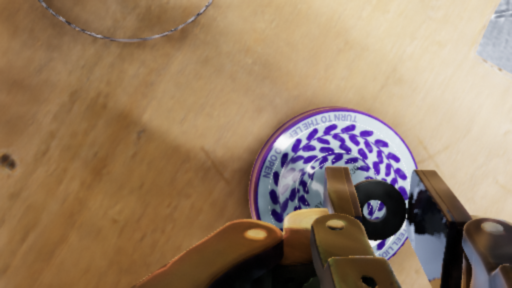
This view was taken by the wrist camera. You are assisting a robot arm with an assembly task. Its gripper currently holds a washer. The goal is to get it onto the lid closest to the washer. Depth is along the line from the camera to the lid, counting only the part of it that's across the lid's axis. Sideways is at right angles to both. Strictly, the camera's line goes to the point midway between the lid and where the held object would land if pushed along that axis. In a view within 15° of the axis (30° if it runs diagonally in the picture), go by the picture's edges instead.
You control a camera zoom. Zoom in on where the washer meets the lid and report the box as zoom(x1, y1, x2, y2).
zoom(160, 18, 430, 288)
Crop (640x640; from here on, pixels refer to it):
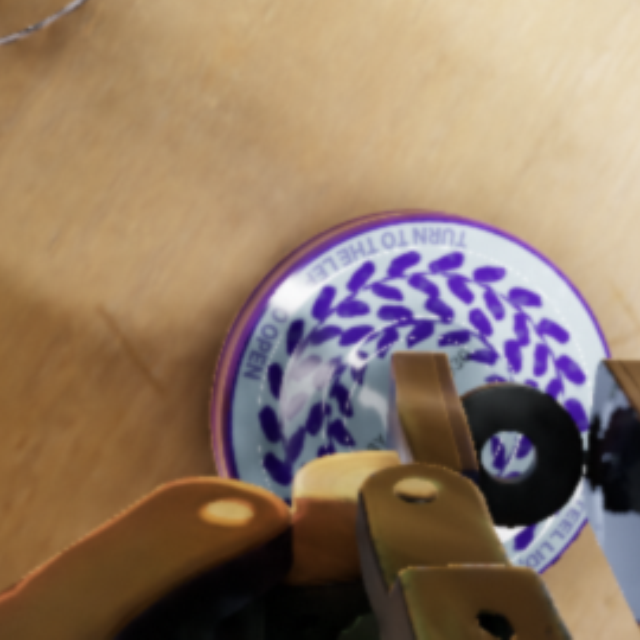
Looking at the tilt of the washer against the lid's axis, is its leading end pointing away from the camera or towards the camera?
away
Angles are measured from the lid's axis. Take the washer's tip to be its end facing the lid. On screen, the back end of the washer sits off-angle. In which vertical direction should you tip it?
Up
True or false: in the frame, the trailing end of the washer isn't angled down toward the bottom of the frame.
False
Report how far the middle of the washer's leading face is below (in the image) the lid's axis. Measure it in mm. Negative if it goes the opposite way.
-1
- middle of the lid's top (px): (422, 417)
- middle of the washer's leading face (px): (506, 452)
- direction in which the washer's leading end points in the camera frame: [0.05, -0.17, 0.98]
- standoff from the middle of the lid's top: 34 mm
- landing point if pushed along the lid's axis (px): (427, 414)
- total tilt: 13°
